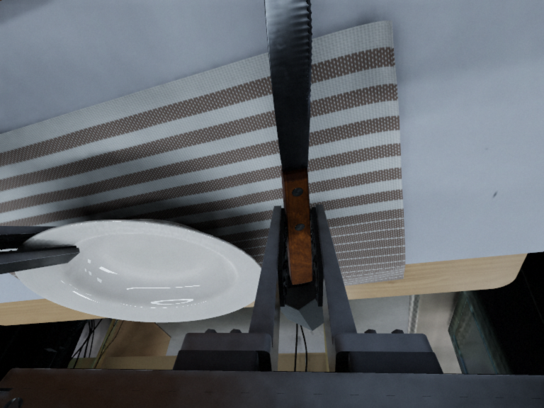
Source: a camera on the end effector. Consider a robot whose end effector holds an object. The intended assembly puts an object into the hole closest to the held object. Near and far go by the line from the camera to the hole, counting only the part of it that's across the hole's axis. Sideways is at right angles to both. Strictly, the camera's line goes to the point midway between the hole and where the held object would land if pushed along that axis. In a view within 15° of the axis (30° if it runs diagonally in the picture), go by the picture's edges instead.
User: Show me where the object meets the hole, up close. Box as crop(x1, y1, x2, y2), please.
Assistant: crop(240, 220, 340, 320)
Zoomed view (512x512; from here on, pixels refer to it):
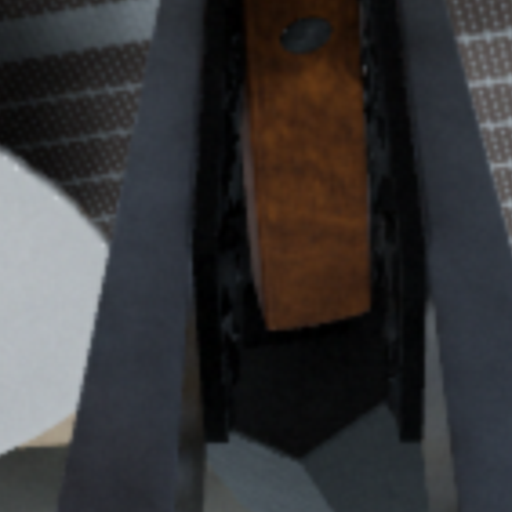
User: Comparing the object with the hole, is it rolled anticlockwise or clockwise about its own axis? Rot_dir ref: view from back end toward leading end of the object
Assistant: Anticlockwise
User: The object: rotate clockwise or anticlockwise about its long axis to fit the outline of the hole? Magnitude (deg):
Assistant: 13° clockwise
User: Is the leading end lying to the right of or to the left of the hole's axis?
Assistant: Right
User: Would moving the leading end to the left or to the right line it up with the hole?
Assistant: Left
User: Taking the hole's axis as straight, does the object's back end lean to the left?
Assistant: No
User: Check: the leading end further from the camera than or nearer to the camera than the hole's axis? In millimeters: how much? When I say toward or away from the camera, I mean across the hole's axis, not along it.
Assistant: 3.4 mm nearer
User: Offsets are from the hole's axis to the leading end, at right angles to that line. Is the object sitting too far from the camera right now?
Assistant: No
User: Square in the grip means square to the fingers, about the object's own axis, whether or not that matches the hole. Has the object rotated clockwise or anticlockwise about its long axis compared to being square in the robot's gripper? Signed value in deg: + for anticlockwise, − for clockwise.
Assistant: 12
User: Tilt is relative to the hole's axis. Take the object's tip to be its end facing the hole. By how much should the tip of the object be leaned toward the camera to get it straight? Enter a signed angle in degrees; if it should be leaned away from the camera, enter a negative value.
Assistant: 7°
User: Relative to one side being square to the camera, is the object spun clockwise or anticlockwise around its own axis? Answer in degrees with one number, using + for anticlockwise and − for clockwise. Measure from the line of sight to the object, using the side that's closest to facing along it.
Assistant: 11
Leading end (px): (316, 296)
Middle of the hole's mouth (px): (299, 307)
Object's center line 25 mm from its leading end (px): (309, 190)
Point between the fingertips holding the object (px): (301, 16)
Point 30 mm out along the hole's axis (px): (227, 187)
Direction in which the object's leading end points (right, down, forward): [0.10, 0.70, 0.71]
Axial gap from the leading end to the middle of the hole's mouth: 5.0 mm
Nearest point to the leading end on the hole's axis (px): (288, 288)
